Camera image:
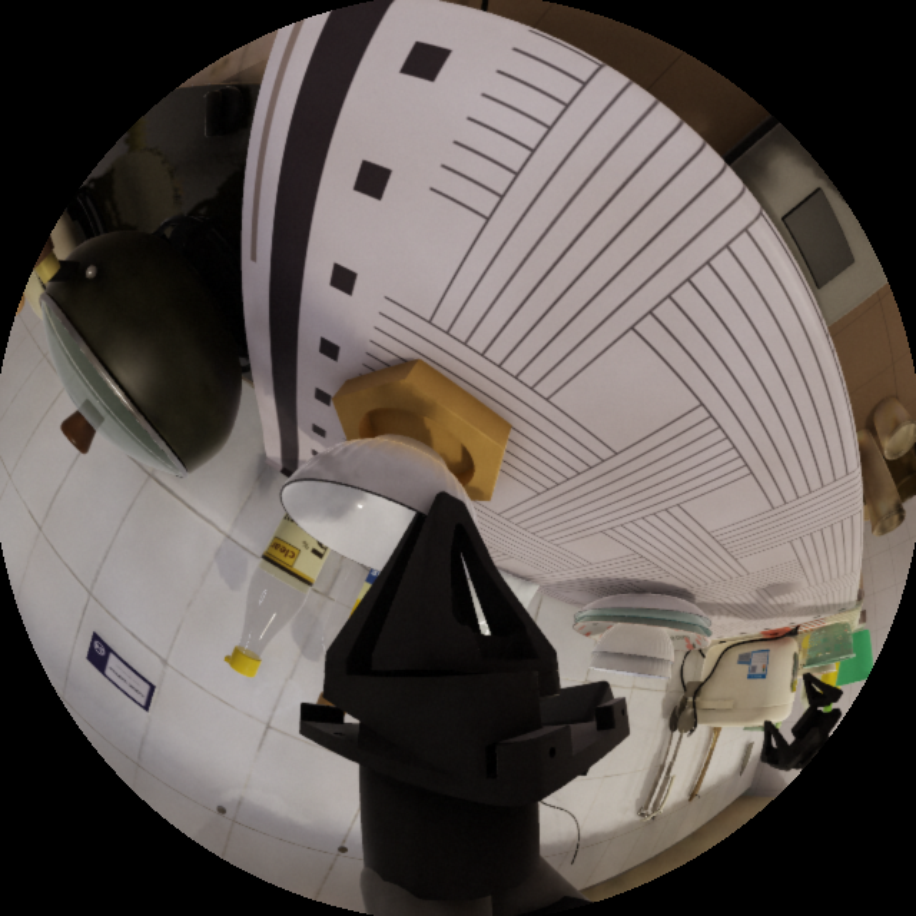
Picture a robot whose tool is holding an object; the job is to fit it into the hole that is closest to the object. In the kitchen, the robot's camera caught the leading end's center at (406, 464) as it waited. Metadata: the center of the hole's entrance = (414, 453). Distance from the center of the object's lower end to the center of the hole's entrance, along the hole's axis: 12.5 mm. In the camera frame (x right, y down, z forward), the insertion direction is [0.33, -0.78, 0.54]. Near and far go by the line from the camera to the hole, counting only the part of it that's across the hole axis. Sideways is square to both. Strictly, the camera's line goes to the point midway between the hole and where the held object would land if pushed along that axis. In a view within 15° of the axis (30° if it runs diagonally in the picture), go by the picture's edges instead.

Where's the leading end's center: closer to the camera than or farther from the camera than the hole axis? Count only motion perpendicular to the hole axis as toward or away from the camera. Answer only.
Closer
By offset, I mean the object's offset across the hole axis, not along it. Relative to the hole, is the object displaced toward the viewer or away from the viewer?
Toward the viewer
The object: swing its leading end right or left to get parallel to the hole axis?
Right
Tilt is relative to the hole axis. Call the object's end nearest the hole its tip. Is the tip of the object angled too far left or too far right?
Too far left
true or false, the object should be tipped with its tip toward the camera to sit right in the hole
true
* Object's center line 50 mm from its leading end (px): (378, 535)
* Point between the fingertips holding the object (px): (443, 501)
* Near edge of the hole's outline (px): (431, 419)
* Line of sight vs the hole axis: 60 degrees
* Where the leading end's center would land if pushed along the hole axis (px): (414, 449)
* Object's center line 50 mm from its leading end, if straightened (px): (371, 534)
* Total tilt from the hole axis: 7 degrees
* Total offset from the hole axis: 5.4 mm
